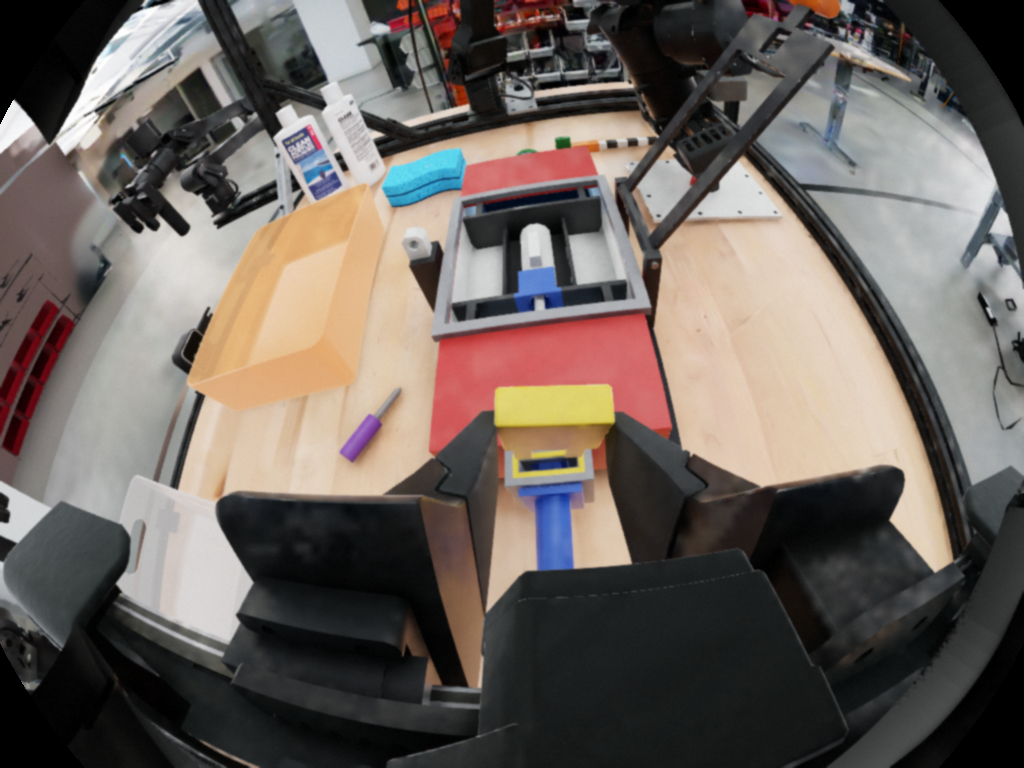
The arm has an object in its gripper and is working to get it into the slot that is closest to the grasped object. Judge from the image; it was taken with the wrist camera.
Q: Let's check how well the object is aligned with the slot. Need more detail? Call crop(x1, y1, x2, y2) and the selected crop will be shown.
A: crop(450, 320, 690, 560)
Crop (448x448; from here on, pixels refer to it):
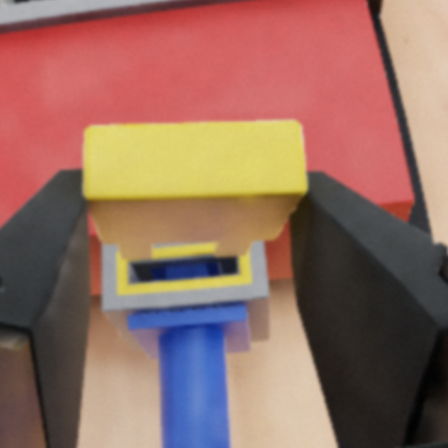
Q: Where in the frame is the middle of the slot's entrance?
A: (182, 267)
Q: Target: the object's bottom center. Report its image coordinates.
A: (183, 252)
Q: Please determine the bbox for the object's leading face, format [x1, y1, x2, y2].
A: [125, 244, 240, 259]
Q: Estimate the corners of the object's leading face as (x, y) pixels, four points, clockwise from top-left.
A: (125, 247), (240, 244), (240, 256), (125, 259)
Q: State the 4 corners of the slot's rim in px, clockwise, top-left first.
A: (127, 260), (238, 249), (240, 274), (128, 284)
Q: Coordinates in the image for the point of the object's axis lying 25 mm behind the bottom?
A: (186, 224)
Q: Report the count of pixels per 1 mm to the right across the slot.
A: 4.0
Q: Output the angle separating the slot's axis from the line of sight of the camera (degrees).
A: 21
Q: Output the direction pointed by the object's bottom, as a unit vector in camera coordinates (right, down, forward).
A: [0.06, 0.38, 0.92]
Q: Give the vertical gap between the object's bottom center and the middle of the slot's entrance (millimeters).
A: 29.7
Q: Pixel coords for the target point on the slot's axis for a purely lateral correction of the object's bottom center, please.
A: (167, 222)
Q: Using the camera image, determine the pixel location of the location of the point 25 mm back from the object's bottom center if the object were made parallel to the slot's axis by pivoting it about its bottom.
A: (167, 204)
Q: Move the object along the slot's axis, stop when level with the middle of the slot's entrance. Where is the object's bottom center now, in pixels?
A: (196, 294)
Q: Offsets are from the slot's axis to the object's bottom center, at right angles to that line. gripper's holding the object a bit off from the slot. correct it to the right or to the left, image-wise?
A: to the left
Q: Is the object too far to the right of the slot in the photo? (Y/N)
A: Y
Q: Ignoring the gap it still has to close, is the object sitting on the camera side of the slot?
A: Yes
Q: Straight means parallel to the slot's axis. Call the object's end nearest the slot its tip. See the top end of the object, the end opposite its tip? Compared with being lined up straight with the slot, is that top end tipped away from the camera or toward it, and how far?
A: Toward the camera, 11 degrees.
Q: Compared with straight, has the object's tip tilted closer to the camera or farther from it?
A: Farther from the camera.
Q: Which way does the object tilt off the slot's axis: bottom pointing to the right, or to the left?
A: Left
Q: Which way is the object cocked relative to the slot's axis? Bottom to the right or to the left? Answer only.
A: Left
